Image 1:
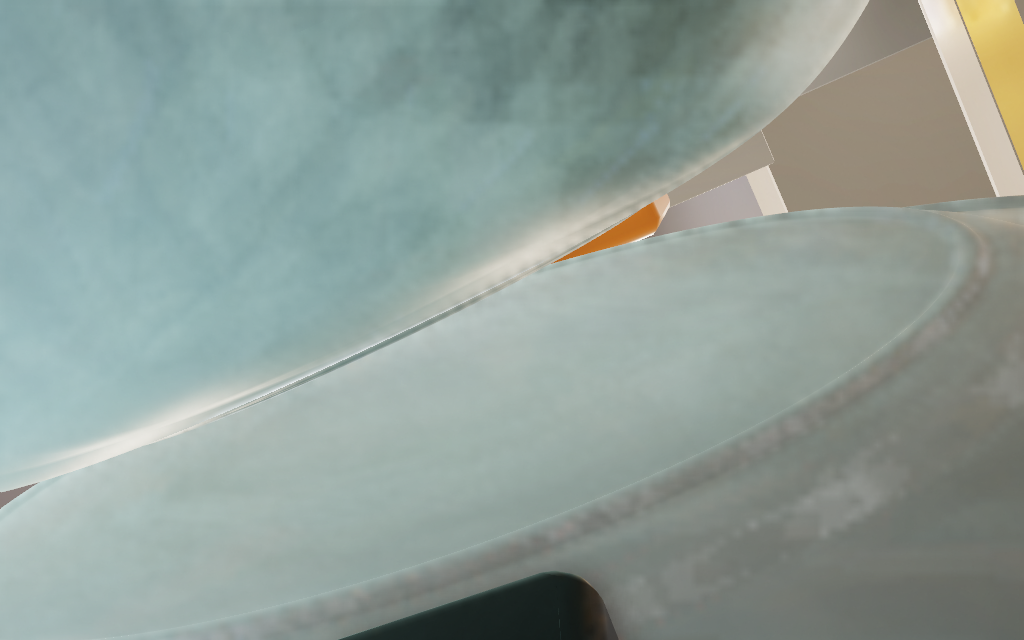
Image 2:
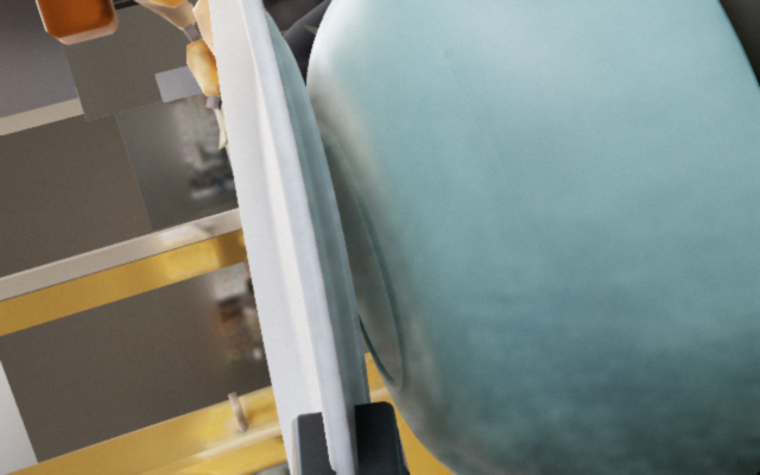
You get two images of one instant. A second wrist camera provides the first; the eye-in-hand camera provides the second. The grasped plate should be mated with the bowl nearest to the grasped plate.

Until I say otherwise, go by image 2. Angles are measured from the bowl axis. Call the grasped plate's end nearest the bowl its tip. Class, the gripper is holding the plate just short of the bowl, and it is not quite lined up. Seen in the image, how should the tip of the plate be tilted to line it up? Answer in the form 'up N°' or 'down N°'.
up 7°
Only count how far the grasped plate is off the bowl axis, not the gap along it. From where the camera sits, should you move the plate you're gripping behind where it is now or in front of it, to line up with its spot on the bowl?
In front
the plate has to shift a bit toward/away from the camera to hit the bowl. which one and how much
toward, 4.1 mm
